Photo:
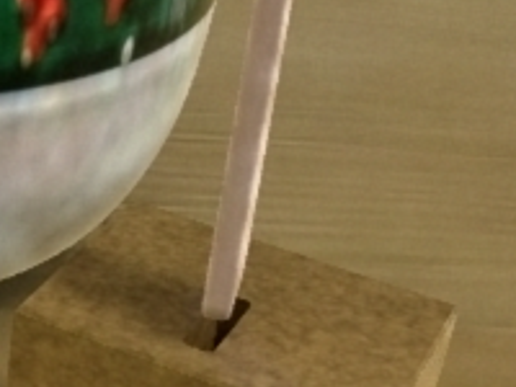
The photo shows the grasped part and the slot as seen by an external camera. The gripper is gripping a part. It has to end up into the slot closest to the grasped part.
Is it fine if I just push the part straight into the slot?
Not yet. Twist the part 13° clockwise, as seen from its top. Then guide it straight in.
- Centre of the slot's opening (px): [218, 322]
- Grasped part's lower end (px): [220, 301]
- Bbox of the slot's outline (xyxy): [183, 295, 250, 351]
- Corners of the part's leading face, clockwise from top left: [215, 274], [242, 279], [226, 330], [198, 325]
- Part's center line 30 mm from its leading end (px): [265, 45]
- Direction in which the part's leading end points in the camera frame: [-0.07, 0.81, 0.58]
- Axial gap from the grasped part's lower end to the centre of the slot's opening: 2.7 mm
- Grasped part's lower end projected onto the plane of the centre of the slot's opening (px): [217, 322]
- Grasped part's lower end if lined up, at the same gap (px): [221, 302]
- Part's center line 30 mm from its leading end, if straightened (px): [269, 43]
